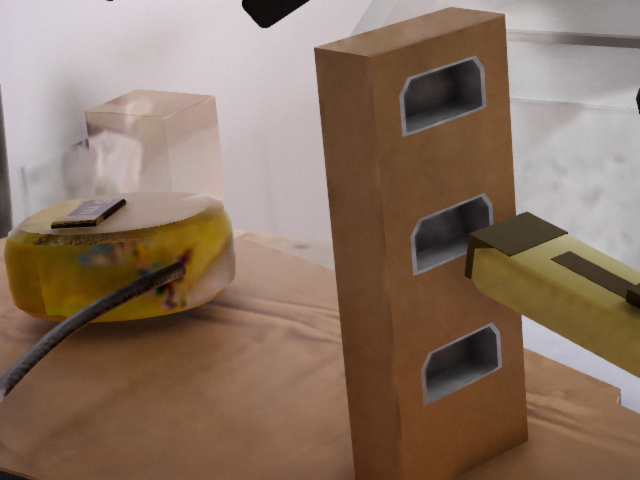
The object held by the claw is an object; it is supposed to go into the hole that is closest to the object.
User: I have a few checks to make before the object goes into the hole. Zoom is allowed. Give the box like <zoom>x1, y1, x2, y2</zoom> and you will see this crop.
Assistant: <zoom>310, 90, 640, 420</zoom>
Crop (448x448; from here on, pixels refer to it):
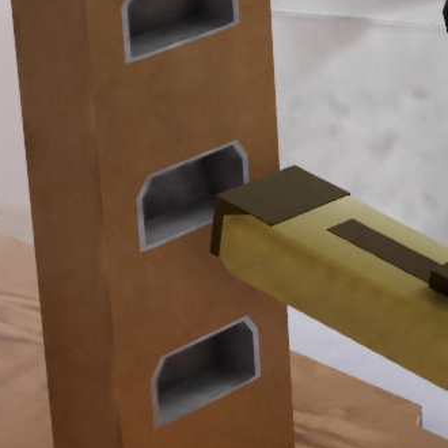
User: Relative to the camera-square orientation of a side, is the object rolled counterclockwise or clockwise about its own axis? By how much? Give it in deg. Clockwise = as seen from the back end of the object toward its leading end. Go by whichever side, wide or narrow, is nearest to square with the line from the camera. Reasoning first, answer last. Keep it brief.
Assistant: Across its leading end, its midline runs from [249, 236] to [255, 179]
Square to the camera, that would run from [237, 236] to [267, 179]
So it's rolled about 34° counterclockwise
Answer: counterclockwise, 34 degrees
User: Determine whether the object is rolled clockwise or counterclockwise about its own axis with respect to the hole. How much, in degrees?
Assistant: clockwise, 1 degree
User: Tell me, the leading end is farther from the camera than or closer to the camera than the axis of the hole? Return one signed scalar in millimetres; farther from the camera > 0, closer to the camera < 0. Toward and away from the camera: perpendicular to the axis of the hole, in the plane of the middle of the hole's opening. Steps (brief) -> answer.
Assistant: Leading end at [252, 208], hole at [194, 193]
Gap along the axis ≈ 15.1 mm
Pushed straight in, it lands at [196, 193]
Its miss has a component of 1.6 px farther from the camera
Scale that way ≈ 3.35 px/mm
Offset = 1.6 / 3.35 = 0.5 mm
Answer: 0.5
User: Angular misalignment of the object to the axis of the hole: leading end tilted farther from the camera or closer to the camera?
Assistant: closer
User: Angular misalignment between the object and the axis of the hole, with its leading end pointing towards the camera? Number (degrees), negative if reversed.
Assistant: 4
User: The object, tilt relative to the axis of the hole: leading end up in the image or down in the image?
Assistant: up
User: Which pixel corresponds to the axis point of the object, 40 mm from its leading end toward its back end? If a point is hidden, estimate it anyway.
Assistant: [411, 293]
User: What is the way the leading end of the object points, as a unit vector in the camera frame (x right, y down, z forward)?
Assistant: [-0.65, -0.39, 0.65]
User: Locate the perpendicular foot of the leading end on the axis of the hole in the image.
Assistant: [250, 208]
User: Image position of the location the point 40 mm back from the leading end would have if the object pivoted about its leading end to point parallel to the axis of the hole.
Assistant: [416, 251]
